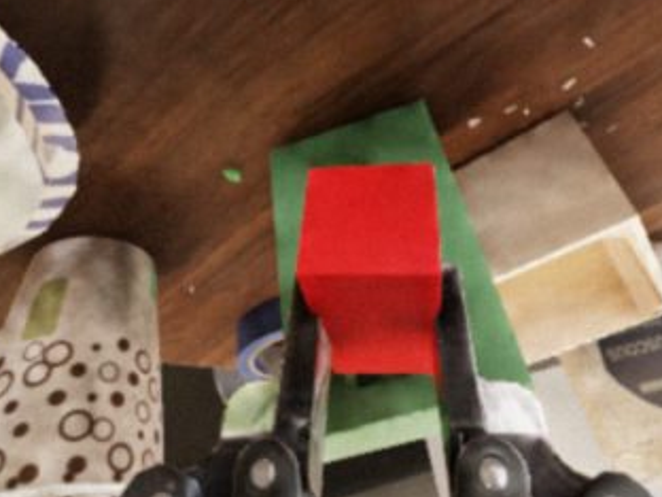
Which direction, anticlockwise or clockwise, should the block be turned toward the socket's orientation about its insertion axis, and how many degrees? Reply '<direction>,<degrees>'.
anticlockwise,12
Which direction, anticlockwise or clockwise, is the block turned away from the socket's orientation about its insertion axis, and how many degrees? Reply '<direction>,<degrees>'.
clockwise,12
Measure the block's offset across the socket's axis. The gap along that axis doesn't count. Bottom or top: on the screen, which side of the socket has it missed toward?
bottom
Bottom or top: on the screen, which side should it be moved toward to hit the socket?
top
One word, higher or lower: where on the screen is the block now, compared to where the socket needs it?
lower
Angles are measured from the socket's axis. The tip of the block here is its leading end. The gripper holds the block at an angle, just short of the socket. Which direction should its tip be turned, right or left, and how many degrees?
Right, 11 degrees
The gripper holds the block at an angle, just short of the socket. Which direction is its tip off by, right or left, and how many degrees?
Left, 11 degrees
